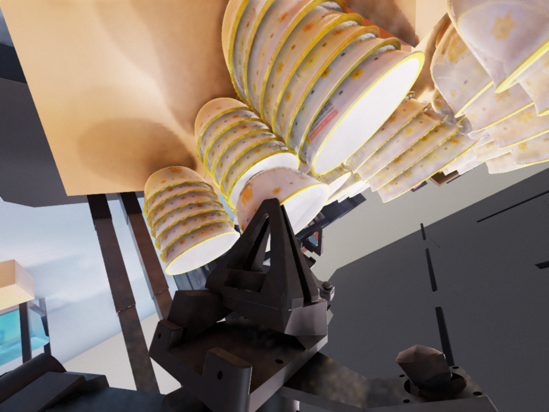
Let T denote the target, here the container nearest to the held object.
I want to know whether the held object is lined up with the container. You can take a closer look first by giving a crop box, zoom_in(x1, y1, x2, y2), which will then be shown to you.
zoom_in(180, 130, 330, 280)
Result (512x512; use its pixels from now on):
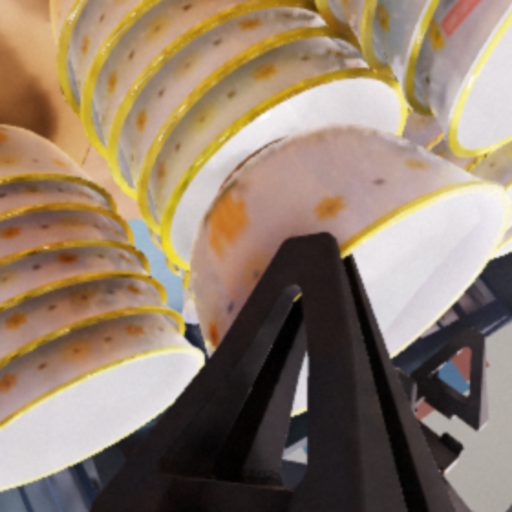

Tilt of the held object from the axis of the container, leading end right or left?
Left

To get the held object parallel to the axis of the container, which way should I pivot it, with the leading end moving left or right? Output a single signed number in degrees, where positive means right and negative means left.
+4

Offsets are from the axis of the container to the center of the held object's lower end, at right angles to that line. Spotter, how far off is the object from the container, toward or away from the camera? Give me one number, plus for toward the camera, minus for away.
+15.0 mm

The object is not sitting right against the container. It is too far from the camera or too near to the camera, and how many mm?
Too near to the camera, by 15.0 mm.

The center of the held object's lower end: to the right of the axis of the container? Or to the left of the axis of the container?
Left

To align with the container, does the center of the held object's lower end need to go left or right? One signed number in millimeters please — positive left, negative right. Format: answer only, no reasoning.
-7.9

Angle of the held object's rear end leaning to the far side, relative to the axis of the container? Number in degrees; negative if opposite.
-8

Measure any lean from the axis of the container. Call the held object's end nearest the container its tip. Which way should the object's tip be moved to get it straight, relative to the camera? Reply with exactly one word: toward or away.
toward
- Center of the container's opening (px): (293, 184)
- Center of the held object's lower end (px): (276, 194)
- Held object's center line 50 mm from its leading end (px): (350, 286)
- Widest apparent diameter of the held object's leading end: 154 px
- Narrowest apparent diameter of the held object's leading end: 88 px
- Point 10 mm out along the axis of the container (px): (306, 202)
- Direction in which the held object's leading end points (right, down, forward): [-0.56, -0.71, 0.43]
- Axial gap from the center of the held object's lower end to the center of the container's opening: 6.4 mm
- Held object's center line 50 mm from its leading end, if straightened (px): (346, 295)
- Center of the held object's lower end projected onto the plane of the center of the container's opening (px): (268, 182)
